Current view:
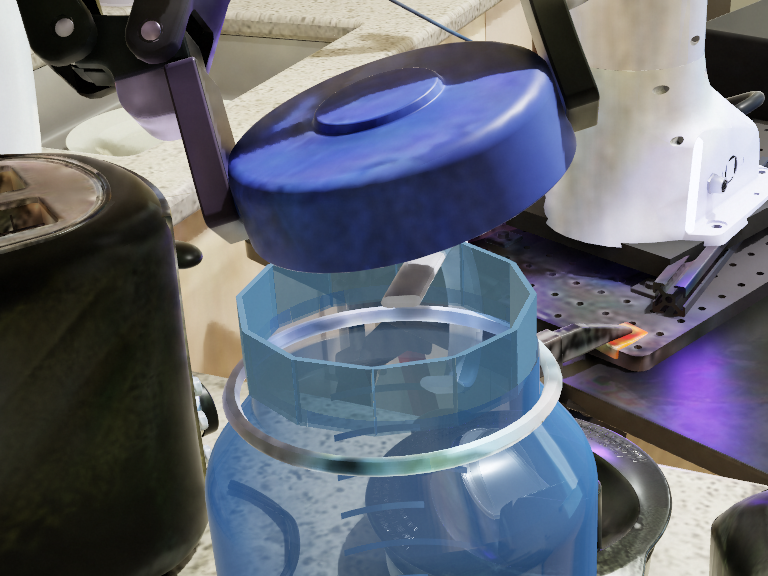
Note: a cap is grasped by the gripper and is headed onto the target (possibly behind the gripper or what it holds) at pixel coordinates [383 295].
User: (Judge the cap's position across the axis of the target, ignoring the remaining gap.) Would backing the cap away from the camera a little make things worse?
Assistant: Yes

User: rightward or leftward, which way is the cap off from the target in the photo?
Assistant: rightward

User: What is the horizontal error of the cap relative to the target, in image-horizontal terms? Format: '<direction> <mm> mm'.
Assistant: right 7.5 mm

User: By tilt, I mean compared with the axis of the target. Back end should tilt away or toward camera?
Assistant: away

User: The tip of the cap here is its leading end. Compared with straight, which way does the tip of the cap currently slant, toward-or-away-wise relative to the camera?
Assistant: Away from the camera

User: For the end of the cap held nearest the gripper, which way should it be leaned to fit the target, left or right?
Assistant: right

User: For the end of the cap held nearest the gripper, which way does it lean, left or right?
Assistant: left
